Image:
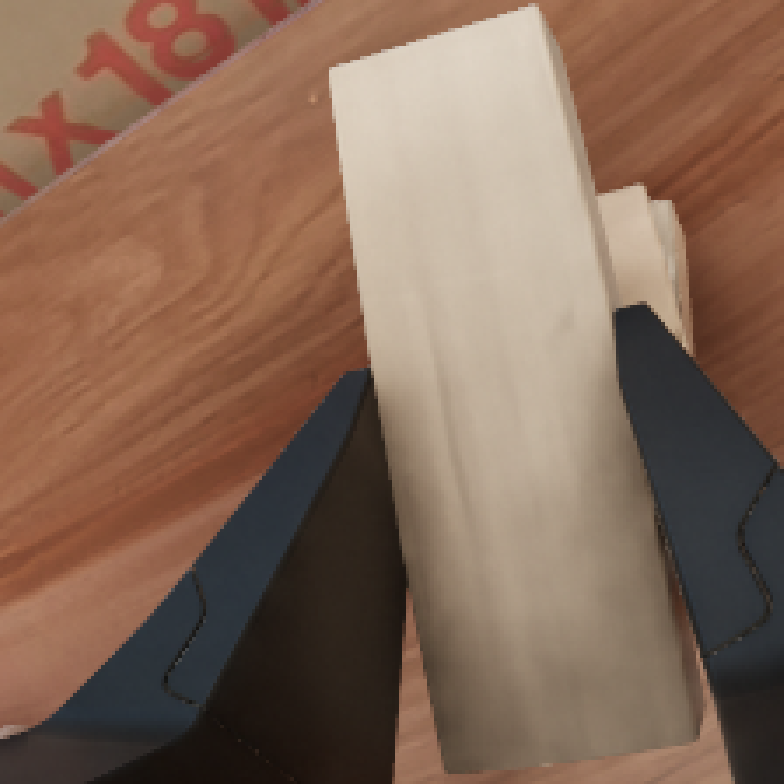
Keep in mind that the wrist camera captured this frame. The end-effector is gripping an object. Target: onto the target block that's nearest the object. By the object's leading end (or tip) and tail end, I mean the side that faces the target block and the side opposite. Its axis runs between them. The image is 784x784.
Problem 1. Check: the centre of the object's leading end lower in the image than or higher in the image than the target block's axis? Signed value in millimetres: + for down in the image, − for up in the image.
18

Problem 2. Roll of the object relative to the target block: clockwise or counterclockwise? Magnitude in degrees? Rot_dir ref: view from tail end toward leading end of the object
0°

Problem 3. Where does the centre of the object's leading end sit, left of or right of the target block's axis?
left

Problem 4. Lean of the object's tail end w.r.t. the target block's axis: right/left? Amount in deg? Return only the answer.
0°

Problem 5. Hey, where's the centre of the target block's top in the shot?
[578, 286]

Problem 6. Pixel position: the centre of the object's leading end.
[525, 390]

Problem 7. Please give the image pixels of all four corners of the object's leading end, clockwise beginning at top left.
[368, 104], [560, 46], [707, 708], [479, 740]

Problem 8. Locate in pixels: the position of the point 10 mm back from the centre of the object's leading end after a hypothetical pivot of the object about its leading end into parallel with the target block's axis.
[506, 386]

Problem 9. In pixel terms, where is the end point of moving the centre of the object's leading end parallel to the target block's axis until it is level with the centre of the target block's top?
[567, 399]

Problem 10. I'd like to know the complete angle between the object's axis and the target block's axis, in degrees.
0
